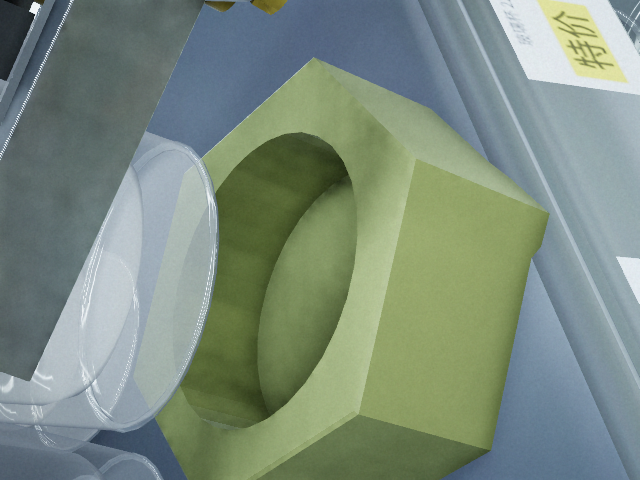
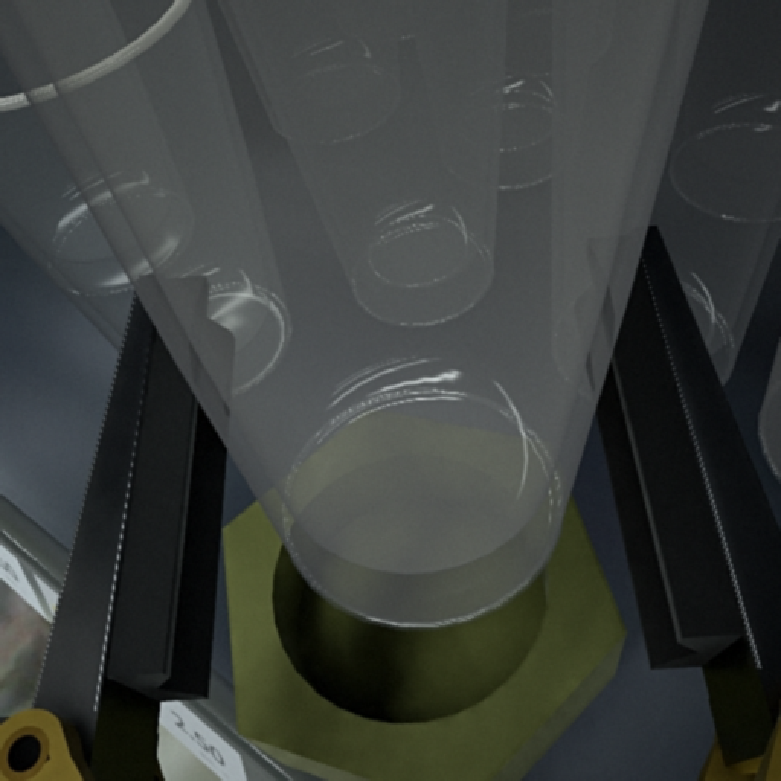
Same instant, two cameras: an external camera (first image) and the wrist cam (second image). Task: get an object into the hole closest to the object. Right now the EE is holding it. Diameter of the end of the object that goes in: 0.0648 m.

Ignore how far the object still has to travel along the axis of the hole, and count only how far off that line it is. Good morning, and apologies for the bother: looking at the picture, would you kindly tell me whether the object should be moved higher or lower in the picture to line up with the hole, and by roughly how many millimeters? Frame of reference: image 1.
Higher, by 8.7 mm
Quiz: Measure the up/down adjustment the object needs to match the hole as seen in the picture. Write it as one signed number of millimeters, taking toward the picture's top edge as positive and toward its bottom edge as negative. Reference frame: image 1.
+8.7 mm
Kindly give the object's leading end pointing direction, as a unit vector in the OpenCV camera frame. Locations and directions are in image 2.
[0.10, 0.65, 0.76]
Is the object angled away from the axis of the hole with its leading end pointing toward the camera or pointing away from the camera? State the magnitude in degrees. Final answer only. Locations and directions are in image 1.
Toward, 4°
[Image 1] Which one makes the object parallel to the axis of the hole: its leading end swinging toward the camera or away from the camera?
Away
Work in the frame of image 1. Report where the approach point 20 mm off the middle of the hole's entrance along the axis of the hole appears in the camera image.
(181,253)
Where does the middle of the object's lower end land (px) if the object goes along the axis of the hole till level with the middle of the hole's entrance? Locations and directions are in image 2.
(431,537)
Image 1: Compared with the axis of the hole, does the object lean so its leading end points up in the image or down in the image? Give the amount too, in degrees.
Up, 4°
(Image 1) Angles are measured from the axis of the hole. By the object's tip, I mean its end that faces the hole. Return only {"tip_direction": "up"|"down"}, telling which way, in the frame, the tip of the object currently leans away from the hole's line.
{"tip_direction": "up"}
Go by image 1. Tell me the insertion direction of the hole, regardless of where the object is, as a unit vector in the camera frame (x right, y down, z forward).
[0.78, 0.27, 0.56]
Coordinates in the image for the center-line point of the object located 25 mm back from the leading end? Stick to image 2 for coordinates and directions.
(412,430)
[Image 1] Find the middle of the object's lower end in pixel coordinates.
(151,287)
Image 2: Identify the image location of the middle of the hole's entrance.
(406,574)
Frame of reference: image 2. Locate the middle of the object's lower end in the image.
(420,498)
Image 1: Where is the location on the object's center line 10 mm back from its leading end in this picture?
(108,277)
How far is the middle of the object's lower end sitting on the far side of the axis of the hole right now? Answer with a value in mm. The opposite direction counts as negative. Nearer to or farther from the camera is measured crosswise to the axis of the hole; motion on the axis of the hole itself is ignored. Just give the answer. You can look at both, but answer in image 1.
6.8
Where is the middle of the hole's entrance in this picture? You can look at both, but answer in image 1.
(258,278)
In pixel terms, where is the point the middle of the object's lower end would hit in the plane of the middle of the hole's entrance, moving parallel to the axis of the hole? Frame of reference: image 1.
(230,311)
